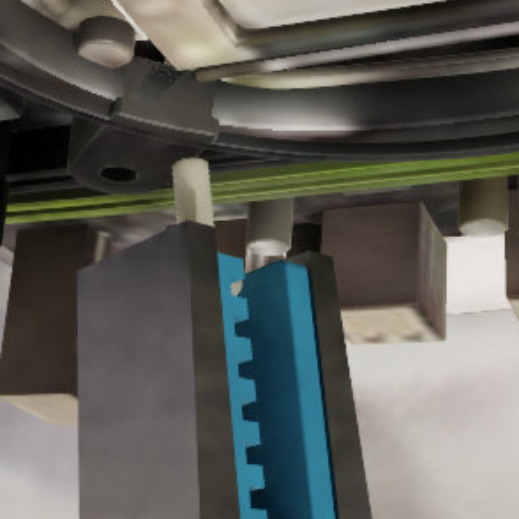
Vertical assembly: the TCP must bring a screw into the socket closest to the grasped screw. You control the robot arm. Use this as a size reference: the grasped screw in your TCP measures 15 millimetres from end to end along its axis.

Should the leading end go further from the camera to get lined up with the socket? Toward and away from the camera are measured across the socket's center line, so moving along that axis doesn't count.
Yes
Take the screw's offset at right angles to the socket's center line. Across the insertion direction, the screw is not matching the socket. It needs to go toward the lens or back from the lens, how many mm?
Back from the lens, 9 mm.
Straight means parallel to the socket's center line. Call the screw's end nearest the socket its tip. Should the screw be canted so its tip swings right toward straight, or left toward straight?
Right
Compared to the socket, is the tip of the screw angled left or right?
Left.
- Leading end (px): (189, 162)
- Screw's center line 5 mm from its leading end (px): (193, 206)
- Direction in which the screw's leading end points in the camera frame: [-0.06, -0.94, 0.35]
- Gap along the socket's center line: 2 mm
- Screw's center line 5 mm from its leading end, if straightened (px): (186, 206)
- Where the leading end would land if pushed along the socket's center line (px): (191, 146)
